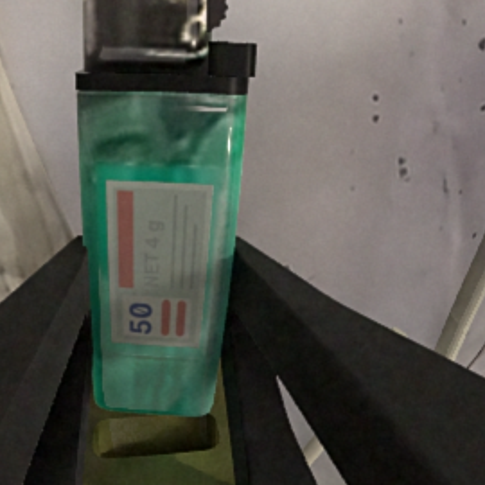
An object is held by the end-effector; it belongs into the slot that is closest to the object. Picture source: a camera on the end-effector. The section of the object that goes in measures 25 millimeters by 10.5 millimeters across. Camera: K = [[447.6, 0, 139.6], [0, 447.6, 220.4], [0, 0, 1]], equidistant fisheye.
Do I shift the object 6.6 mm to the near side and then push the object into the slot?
Not yet. Tilt the object's tail end 4 degrees left and 6 degrees to the far side, pivoting on its leading end. Roll it 8 degrees counterclockwise, as seen from its tail end. Then make that move, and guide it straight in.
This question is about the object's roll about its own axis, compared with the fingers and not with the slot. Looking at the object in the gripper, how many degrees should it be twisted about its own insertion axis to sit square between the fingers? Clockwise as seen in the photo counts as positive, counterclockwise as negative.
-7°
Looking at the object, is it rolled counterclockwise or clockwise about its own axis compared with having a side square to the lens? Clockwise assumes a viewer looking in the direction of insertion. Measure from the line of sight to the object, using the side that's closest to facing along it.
Clockwise
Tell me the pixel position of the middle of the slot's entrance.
[155, 434]
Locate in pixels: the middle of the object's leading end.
[153, 397]
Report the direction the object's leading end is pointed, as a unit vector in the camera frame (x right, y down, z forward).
[0.00, 0.91, 0.41]
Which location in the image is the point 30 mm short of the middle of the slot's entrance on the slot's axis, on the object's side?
[146, 314]
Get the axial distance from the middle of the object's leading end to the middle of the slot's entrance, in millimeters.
4.8 mm
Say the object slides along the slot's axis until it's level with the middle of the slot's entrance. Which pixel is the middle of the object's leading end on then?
[155, 413]
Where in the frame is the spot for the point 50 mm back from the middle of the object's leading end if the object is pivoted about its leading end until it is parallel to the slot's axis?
[136, 165]
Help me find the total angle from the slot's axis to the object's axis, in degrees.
7 degrees
